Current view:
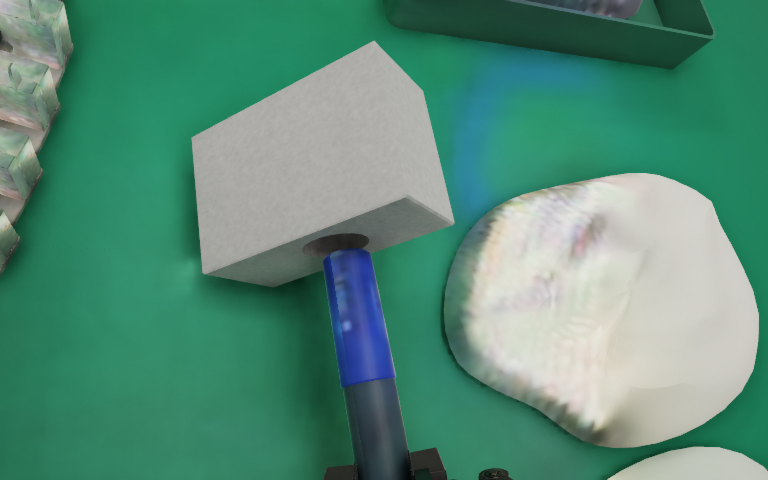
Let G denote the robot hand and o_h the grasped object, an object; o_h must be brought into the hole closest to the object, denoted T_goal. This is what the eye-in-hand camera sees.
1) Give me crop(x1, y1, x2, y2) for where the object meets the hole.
crop(180, 180, 430, 430)
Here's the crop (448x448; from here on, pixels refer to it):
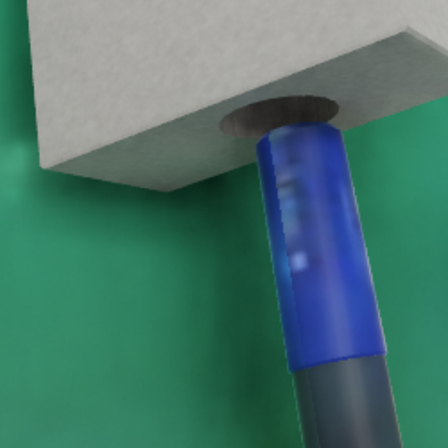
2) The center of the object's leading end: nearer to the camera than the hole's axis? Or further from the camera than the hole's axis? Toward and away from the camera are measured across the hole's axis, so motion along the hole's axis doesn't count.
further
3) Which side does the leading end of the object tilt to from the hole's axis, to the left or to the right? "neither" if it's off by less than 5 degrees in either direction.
neither
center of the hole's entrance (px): [279, 118]
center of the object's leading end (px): [297, 135]
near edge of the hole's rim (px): [275, 97]
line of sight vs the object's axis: 72.2 degrees
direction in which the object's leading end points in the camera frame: [-0.19, -0.93, 0.32]
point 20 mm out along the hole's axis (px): [296, 222]
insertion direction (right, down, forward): [-0.18, -0.93, 0.31]
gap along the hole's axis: 2.8 mm
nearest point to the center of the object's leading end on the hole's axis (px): [281, 132]
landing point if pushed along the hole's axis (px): [295, 121]
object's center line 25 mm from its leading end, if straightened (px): [320, 266]
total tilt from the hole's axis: 0.5 degrees
